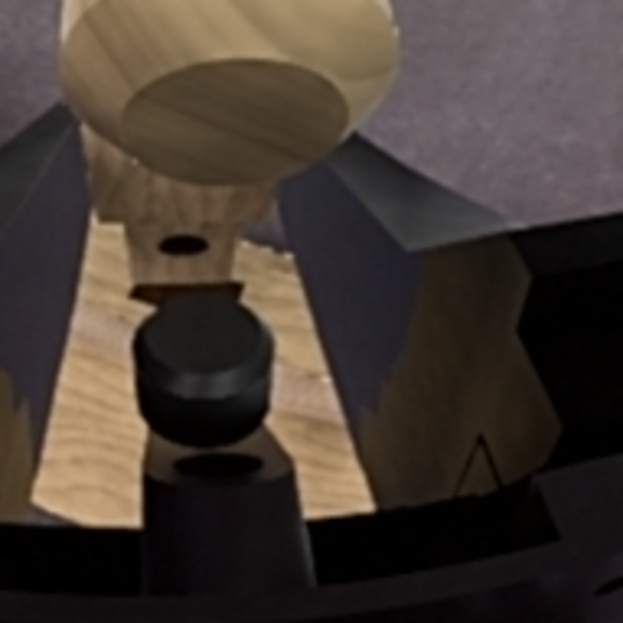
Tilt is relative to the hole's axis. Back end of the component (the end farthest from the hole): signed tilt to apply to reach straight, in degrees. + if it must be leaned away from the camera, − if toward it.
-7°

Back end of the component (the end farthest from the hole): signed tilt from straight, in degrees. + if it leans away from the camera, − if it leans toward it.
7°

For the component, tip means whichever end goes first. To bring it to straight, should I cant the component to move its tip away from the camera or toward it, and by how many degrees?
Tip away from the camera, 7°

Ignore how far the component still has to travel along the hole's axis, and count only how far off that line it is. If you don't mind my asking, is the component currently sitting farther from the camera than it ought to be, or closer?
farther

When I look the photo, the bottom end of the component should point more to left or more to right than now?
right

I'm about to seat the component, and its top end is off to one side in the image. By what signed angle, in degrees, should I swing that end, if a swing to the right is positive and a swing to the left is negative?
-5°

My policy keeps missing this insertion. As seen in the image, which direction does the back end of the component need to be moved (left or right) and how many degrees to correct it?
Left, 5 degrees

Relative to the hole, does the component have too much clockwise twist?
No.

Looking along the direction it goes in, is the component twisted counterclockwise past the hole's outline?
Yes.
